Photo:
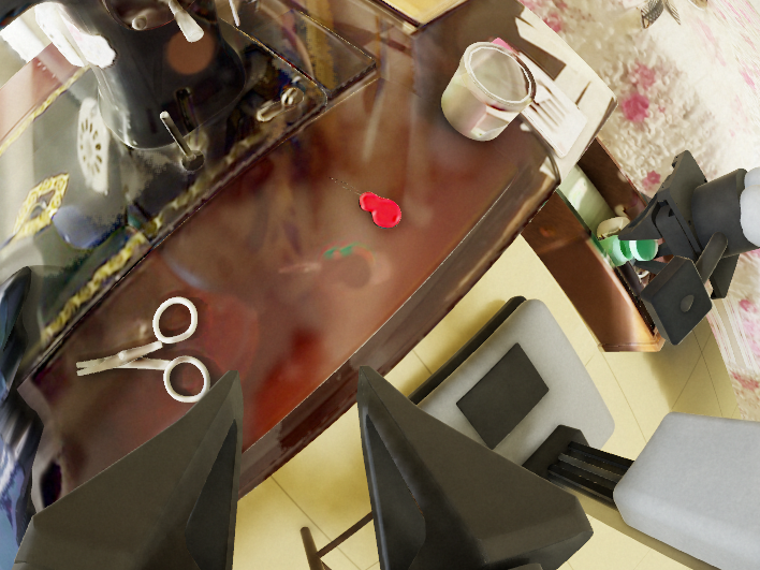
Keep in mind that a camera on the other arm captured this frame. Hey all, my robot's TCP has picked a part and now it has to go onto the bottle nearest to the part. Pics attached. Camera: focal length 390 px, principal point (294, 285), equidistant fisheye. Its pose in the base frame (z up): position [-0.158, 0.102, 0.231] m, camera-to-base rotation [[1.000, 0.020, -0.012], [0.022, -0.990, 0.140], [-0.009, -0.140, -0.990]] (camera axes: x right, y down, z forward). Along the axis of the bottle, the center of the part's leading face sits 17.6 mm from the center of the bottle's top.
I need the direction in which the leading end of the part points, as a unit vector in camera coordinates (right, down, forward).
[0.23, -0.06, 0.97]

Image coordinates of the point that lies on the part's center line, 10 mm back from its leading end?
(646, 244)

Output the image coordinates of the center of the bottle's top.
(627, 247)

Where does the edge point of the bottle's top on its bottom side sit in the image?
(630, 260)

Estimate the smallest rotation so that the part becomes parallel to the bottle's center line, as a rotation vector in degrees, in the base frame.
[-12, 13, 0]

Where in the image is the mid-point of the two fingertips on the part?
(628, 247)

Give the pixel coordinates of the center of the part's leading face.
(640, 244)

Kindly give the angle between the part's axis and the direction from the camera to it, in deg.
38

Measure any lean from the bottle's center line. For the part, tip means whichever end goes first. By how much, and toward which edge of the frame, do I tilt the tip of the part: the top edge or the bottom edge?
8° toward the bottom edge

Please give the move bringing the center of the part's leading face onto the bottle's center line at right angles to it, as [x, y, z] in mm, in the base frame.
[-1.2, 1.3, 0.0]

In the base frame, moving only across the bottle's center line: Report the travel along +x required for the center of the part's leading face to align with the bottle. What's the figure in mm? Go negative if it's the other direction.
-1.2

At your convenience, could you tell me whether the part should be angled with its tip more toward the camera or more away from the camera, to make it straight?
Toward

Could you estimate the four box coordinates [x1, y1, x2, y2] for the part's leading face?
[629, 228, 651, 260]

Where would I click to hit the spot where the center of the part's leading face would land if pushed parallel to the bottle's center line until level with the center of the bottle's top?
(628, 248)
